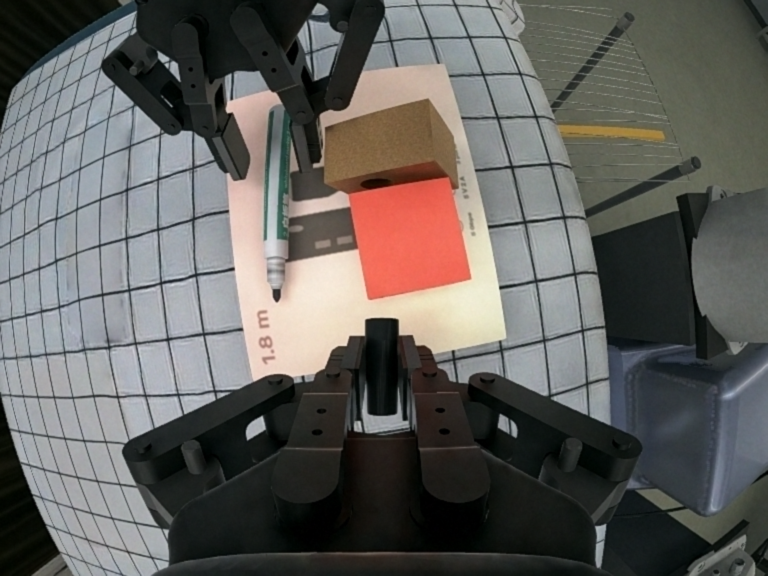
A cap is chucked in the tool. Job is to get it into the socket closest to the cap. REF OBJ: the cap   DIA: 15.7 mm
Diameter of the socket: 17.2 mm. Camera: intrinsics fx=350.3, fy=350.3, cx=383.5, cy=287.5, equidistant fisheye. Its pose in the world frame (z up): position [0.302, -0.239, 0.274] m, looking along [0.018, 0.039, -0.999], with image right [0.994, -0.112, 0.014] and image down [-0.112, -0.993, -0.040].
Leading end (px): (381, 319)
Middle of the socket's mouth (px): (377, 184)
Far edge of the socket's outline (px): (377, 189)
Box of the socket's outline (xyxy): [360, 178, 393, 189]
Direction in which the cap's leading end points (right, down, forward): [-0.01, -0.98, 0.21]
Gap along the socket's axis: 68 mm
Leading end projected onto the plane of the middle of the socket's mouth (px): (376, 177)
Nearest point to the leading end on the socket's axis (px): (381, 318)
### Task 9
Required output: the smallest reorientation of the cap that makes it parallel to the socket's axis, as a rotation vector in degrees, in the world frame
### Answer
[10, -1, 2]
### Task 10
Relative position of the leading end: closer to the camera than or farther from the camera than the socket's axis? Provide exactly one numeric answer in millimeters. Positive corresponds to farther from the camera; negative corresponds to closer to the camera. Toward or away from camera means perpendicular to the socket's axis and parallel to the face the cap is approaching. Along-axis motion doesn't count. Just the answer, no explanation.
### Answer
-10
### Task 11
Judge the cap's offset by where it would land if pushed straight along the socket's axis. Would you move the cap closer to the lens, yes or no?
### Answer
No
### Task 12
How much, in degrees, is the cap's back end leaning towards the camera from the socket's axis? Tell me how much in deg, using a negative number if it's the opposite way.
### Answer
10
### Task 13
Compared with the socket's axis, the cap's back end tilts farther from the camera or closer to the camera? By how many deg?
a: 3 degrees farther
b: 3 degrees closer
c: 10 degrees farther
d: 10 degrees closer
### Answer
d
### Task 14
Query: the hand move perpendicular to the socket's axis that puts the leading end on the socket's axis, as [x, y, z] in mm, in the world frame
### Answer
[0.1, 0.0, -9.7]
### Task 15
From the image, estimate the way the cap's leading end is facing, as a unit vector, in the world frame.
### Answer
[0.11, 0.98, -0.17]
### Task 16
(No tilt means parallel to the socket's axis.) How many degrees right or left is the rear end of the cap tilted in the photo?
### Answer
2° left.
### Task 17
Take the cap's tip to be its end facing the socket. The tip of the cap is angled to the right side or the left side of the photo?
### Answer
It is angled to the right side.
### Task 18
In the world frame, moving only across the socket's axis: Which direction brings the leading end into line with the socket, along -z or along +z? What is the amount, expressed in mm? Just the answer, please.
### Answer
-z, 10 mm
